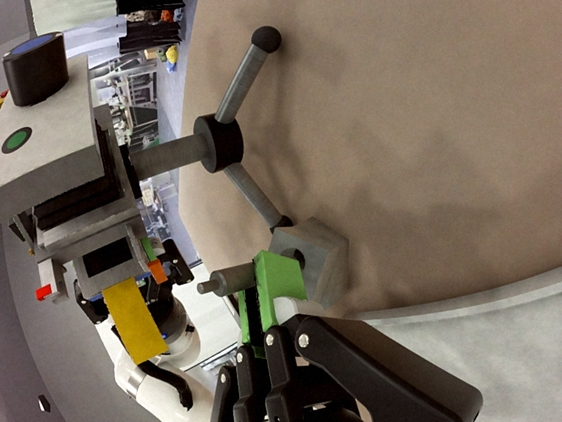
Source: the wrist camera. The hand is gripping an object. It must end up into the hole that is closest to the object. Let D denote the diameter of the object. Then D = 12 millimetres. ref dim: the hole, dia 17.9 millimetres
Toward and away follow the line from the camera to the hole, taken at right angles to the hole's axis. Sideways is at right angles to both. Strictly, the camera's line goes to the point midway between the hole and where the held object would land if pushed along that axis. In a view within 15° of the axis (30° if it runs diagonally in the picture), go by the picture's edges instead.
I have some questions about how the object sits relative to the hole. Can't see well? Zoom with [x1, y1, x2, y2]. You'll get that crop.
[230, 200, 330, 300]
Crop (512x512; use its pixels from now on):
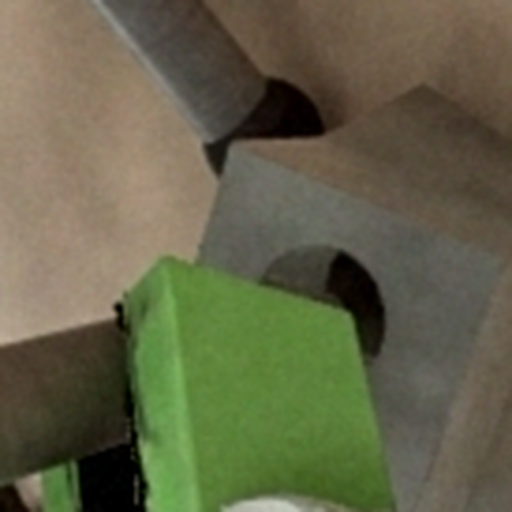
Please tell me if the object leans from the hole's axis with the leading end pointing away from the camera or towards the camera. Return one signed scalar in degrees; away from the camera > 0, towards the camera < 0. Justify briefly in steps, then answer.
If it were straight, the object would be seen about 27° from end-on
It's seen about 36° from end-on
Its rear end leans 36 - 27 = 9° away from the camera, so its leading end points towards the camera
=> -9
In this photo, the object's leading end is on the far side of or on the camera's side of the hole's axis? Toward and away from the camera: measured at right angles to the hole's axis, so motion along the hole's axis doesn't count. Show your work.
Leading end at [331, 312], hole at [317, 317]
Gap along the axis ≈ 1.8 mm
Pushed straight in, it lands at [337, 310]
Its miss has a component of 20.9 px towards the camera
Scale that way ≈ 7.4 px/mm
Offset = 20.9 / 7.4 = 2.8 mm
=> camera's side
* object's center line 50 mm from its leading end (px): [17, 409]
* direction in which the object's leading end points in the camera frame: [0.60, -0.02, 0.80]
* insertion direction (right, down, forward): [0.47, 0.04, 0.88]
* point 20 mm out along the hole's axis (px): [236, 344]
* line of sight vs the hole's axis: 27°
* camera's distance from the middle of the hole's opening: 15.5 cm
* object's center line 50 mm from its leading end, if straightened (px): [80, 392]
